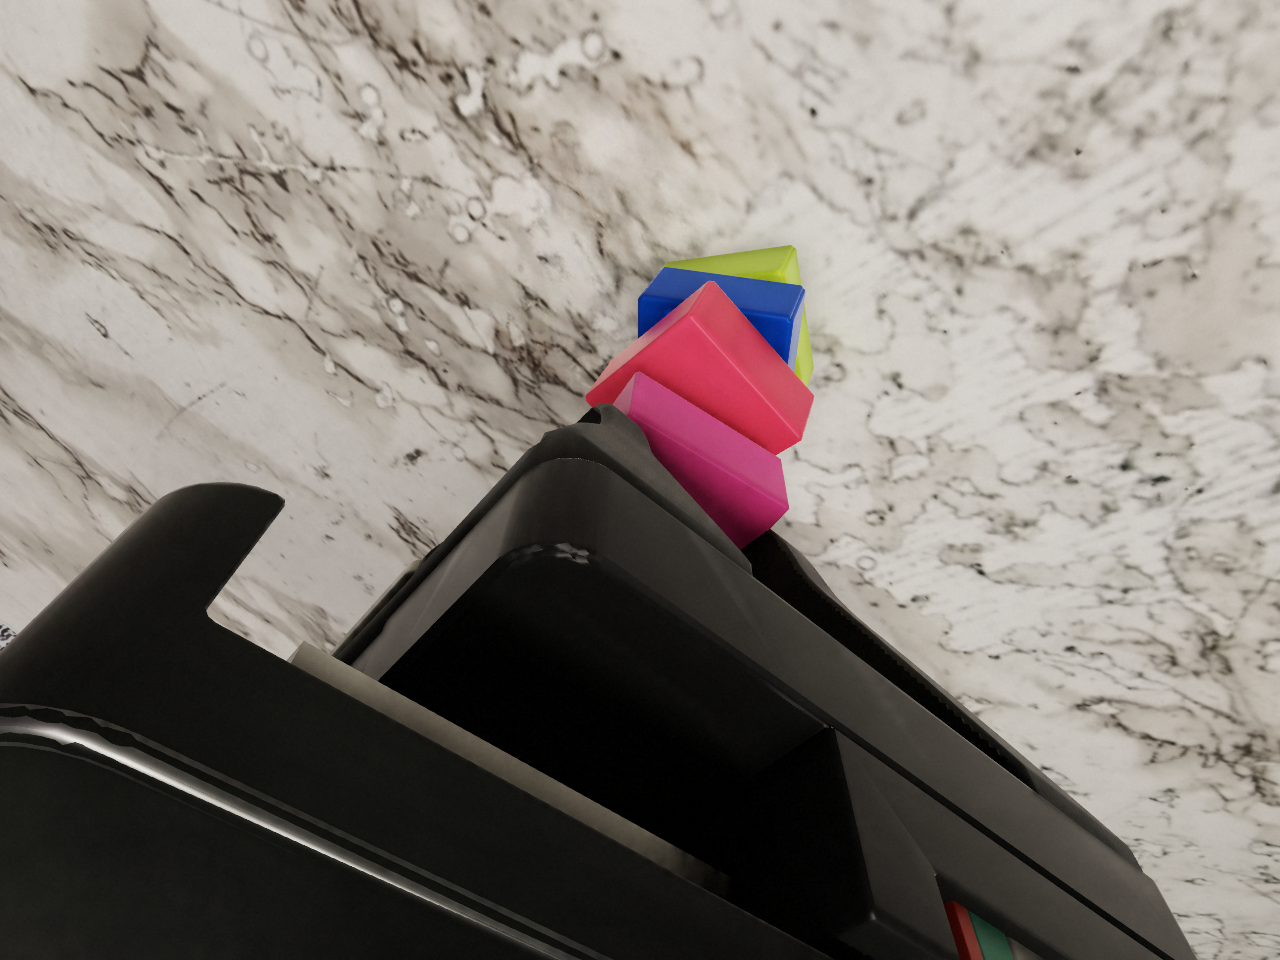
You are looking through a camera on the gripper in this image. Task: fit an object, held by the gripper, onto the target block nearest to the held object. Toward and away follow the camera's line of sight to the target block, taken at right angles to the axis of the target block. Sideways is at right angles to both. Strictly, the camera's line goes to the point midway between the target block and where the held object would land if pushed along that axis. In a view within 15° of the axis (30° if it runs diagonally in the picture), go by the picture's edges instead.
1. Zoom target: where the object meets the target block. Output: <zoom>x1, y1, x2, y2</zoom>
<zoom>470, 220, 940, 690</zoom>
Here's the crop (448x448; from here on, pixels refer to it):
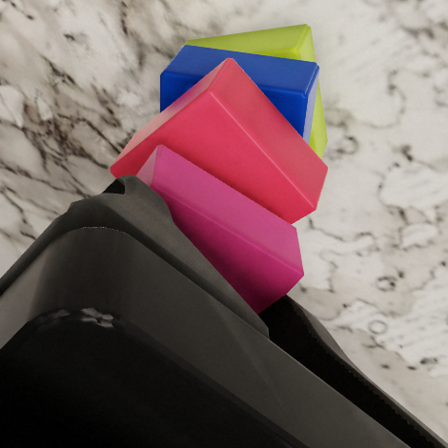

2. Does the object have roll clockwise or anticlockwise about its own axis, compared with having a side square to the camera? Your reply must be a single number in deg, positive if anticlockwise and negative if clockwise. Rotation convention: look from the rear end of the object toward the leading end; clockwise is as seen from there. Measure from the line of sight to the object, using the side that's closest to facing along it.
-31

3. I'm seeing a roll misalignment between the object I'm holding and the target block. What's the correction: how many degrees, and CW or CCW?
12° CW

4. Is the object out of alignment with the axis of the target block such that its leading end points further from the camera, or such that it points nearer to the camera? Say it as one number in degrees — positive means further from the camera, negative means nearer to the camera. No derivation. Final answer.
+10

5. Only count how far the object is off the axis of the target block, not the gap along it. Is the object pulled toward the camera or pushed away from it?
pushed
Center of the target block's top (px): (208, 189)
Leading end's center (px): (183, 244)
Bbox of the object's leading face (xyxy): [73, 141, 298, 332]
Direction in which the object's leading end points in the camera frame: [0.06, -0.55, 0.83]
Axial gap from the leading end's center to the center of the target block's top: 12.1 mm
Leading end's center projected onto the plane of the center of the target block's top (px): (201, 209)
